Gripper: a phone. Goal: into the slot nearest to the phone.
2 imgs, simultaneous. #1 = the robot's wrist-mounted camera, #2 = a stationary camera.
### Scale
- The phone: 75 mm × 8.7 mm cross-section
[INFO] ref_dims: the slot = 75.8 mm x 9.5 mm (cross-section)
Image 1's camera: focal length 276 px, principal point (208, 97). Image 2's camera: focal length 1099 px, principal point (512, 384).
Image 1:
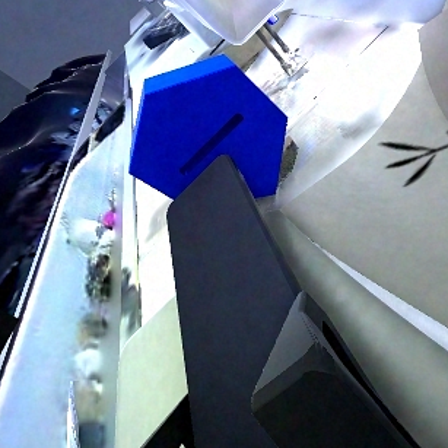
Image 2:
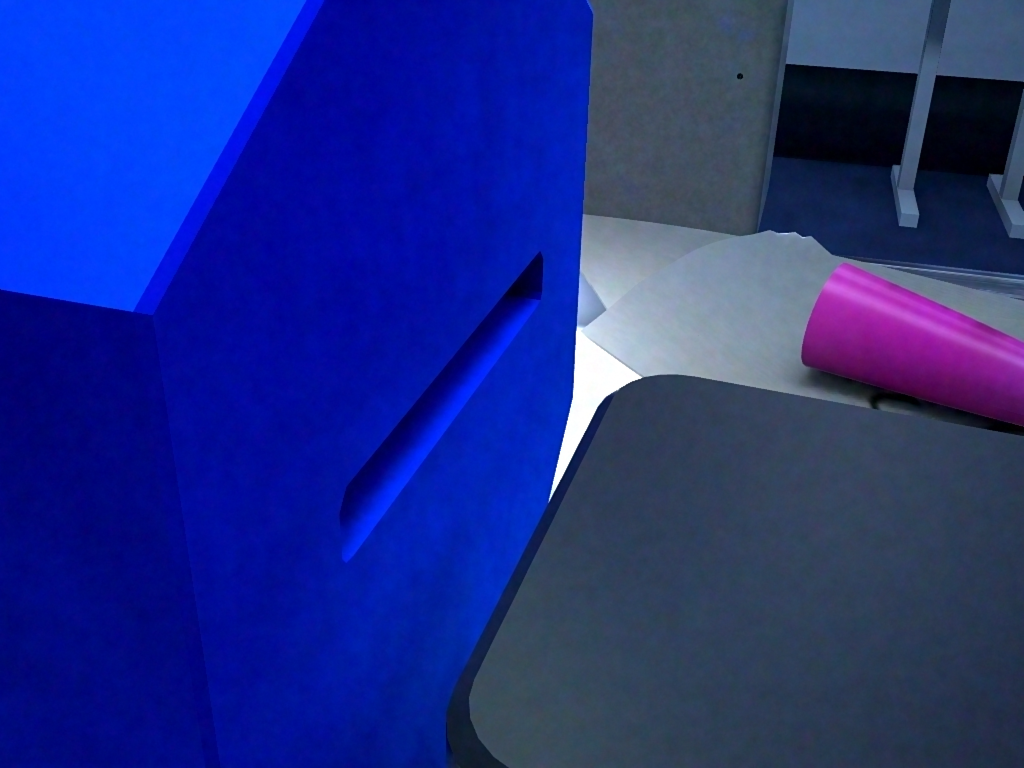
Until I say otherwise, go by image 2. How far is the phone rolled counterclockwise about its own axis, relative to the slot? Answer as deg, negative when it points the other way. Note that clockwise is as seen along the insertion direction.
1

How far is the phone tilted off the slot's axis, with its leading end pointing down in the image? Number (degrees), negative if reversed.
-1

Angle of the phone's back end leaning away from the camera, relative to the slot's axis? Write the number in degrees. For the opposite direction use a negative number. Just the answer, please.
0

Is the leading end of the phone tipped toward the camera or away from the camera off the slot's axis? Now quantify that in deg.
0°

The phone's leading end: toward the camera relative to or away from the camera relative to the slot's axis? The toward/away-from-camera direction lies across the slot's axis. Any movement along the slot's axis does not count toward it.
toward

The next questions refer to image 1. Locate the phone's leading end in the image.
(196, 181)

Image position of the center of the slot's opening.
(210, 145)

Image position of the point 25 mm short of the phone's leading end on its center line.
(203, 203)

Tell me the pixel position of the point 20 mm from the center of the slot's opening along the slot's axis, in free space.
(216, 158)

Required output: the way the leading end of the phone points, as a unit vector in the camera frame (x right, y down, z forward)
[-0.23, -0.40, 0.89]

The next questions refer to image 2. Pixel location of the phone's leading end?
(537, 539)

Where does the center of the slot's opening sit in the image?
(463, 375)

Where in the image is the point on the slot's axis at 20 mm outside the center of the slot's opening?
(607, 400)

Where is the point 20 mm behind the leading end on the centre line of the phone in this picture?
(716, 580)

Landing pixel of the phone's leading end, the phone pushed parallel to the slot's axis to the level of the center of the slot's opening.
(383, 507)

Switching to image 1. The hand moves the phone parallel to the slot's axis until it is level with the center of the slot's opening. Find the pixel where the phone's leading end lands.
(193, 167)
